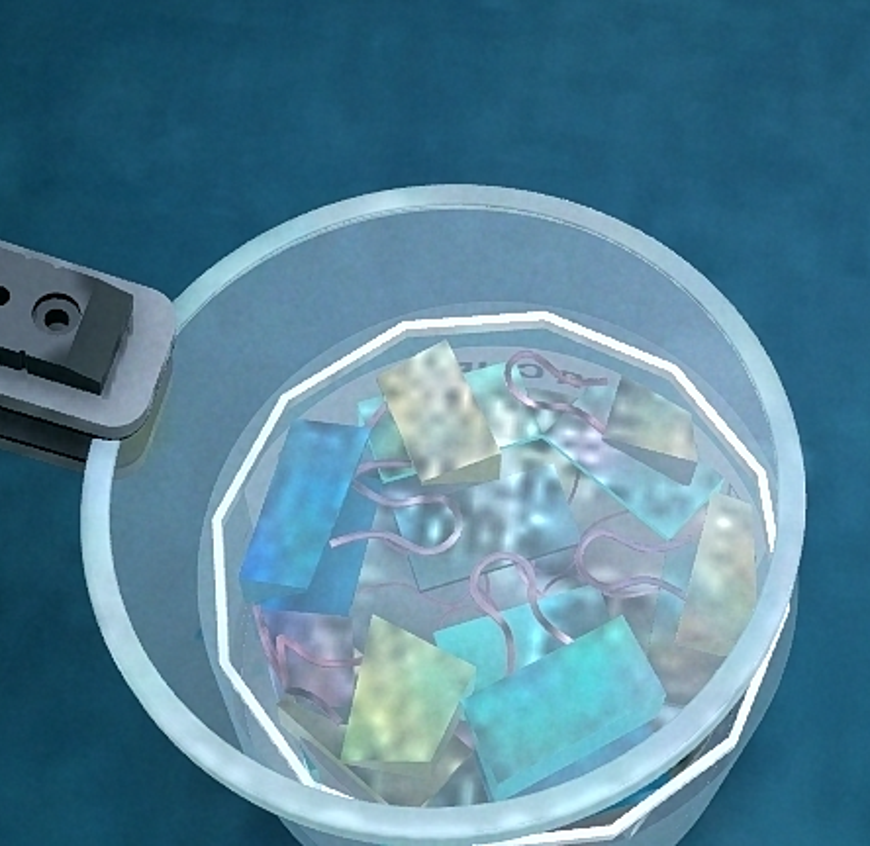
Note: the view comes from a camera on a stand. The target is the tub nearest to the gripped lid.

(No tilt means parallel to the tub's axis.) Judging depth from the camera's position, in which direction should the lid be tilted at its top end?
Toward the camera's position

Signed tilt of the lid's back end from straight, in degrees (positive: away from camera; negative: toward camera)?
+2.1°

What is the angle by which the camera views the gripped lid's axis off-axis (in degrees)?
25.6°

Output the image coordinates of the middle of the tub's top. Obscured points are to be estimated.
(500, 568)

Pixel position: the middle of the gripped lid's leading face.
(448, 498)

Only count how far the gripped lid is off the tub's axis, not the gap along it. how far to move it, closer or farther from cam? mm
farther, 5 mm

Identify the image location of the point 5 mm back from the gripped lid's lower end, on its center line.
(446, 483)

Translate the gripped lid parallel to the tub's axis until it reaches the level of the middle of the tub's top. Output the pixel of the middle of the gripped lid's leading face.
(445, 590)

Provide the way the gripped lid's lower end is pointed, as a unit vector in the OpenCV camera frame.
[-0.03, 0.46, 0.89]

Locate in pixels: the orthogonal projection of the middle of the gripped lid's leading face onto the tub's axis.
(510, 473)

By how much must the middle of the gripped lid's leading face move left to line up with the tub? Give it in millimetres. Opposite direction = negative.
-9

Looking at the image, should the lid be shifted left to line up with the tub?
No

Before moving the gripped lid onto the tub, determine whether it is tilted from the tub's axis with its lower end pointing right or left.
Right
